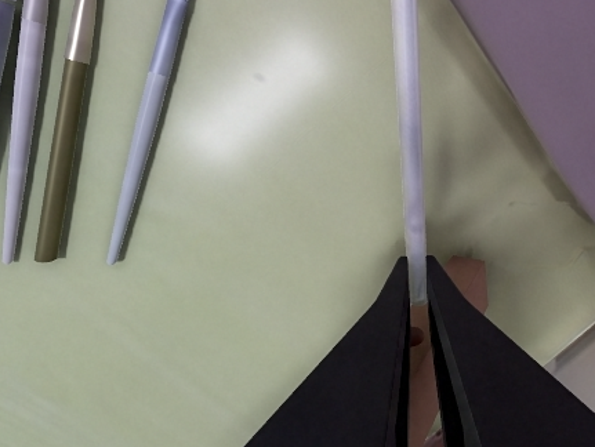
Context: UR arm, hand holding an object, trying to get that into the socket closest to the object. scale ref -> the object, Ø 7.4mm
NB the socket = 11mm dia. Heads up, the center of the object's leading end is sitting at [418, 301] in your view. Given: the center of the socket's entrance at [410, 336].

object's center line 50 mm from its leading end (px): [412, 181]
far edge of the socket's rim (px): [409, 326]
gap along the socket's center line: 15 mm
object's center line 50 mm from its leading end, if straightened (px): [403, 177]
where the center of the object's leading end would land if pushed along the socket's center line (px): [422, 336]

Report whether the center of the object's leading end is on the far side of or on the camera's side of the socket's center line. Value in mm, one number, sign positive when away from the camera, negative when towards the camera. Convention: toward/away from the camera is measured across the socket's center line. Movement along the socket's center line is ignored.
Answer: -1

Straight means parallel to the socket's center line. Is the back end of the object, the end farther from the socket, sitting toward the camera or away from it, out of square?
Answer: Toward the camera
